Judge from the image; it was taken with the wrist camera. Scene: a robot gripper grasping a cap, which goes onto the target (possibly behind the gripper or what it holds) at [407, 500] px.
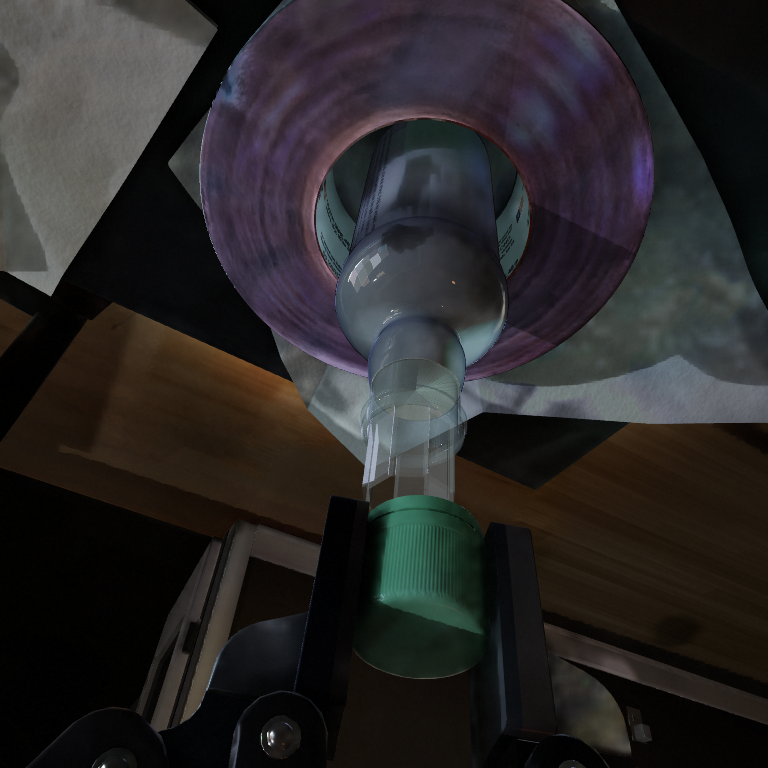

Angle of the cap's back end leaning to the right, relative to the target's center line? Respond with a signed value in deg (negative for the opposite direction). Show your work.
Leading end at (421, 538)
20 mm back along its center line: (417, 628)
If it were straight, that would be at (416, 638)
The difference has a component of 0.3 px to the right
At about 5.73 px/mm, that's 0.3 / 5.73 = 0.1 mm
Its back end leans asin(0.1 / 20) = 0° that way
Final answer: 0

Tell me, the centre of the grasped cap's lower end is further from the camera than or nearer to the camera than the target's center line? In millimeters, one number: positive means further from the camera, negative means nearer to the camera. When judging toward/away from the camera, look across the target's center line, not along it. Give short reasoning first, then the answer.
Leading end at (421, 538), target at (407, 500)
Gap along the axis ≈ 8.6 mm
Pushed straight on, it lands at (422, 502)
Its miss has a component of 0.7 px further from the camera
Scale that way ≈ 2.73 px/mm
Offset = 0.7 / 2.73 = 0.3 mm
Final answer: 0.3

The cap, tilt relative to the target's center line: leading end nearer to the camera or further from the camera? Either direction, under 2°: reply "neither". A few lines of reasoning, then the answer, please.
If it were straight, the cap would be seen about 59° from end-on
It's seen about 49° from end-on
Its back end leans 59 - 49 = 10° nearer to the camera, so its leading end points further from the camera
Final answer: further

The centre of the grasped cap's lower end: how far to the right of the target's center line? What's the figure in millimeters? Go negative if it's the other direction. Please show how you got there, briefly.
Leading end at (421, 538), target at (407, 500)
Gap along the axis ≈ 8.6 mm
Pushed straight on, it lands at (422, 502)
Its miss has a component of 14.8 px to the right
Scale that way ≈ 4.74 px/mm
Offset = 14.8 / 4.74 = 3.1 mm
Final answer: 3.1
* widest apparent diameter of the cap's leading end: 124 px
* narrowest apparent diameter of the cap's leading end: 83 px
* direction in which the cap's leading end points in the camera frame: [0.08, -0.57, 0.82]
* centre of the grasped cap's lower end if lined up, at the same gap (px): (405, 536)
